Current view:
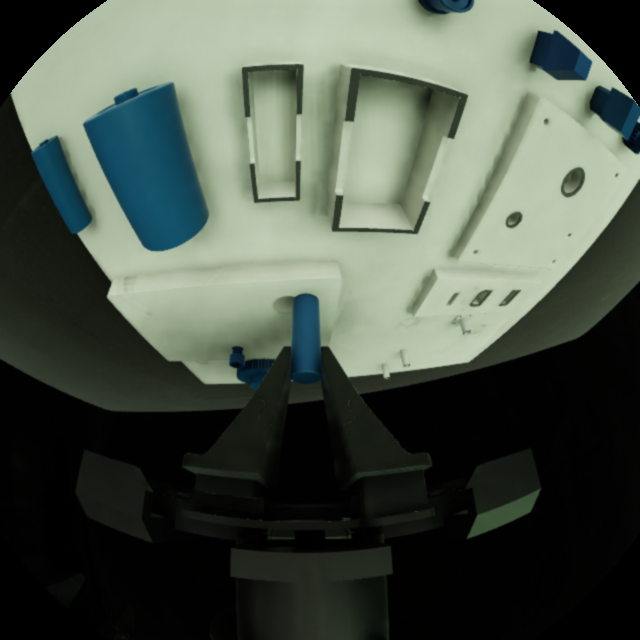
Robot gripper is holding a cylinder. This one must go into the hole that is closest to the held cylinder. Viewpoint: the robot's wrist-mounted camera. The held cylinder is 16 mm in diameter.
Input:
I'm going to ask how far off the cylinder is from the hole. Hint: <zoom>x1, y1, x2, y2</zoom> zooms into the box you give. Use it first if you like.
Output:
<zoom>220, 230, 370, 380</zoom>
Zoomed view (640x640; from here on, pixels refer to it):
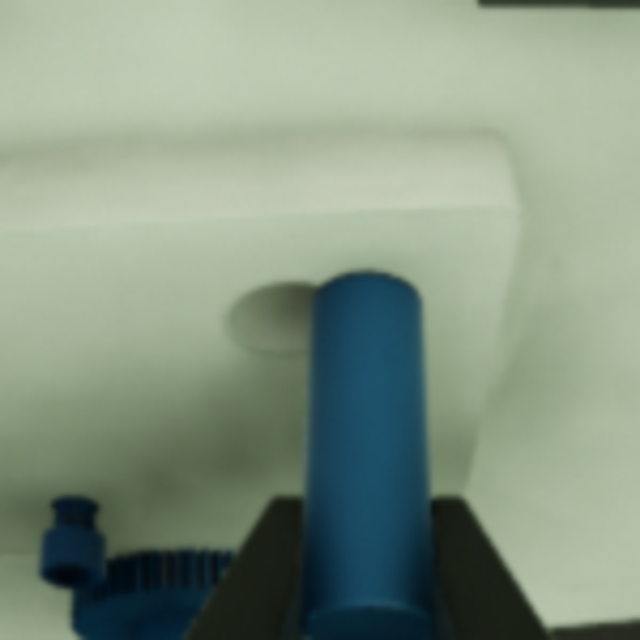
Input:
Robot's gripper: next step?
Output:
Tilt the cylinder's back end 4° right and 5° farther from the camera, pivoting on its leading end. Move the cylinder 11 mm left and 4 mm farther from the camera. Then guide it straight in.
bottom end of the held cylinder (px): x=366, y=305
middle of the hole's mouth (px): x=289, y=318
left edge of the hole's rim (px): x=229, y=322
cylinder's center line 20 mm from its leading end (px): x=366, y=424
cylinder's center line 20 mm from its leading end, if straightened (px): x=377, y=430
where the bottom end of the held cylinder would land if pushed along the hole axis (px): x=365, y=298
